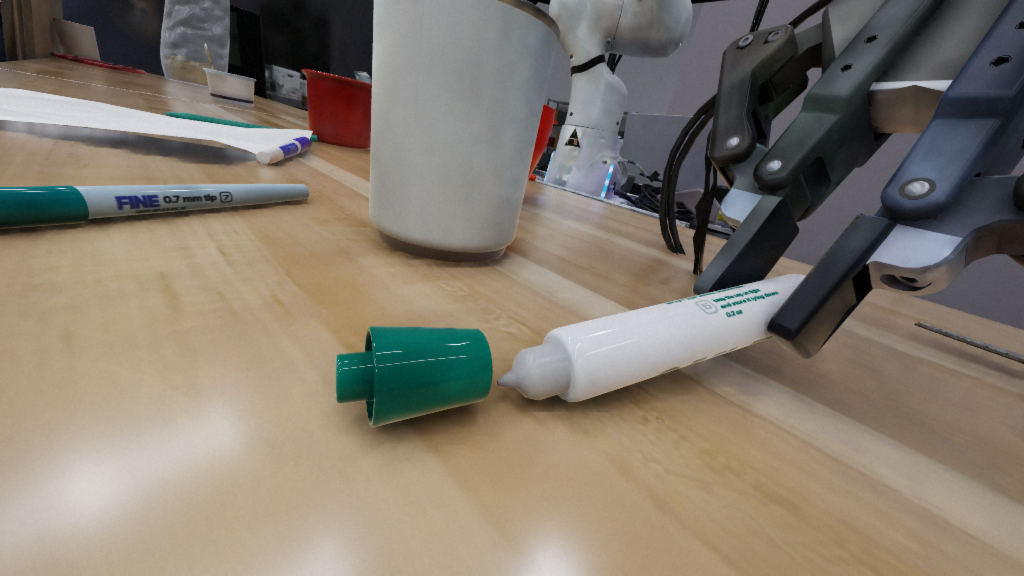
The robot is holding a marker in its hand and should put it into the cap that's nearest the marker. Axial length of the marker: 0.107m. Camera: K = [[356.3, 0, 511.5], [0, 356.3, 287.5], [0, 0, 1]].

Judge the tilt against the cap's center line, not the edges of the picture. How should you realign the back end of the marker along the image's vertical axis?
Tilt it down
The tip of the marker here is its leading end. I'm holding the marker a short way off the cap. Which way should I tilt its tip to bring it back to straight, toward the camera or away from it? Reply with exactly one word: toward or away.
toward
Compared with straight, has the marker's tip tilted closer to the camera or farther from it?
Farther from the camera.
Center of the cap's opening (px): (478, 363)
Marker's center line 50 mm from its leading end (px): (668, 335)
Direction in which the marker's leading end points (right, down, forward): [-0.91, 0.16, -0.38]
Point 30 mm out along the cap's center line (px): (589, 352)
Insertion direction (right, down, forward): [-0.89, 0.00, -0.46]
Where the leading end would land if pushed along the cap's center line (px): (478, 386)
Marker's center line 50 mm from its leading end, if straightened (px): (657, 361)
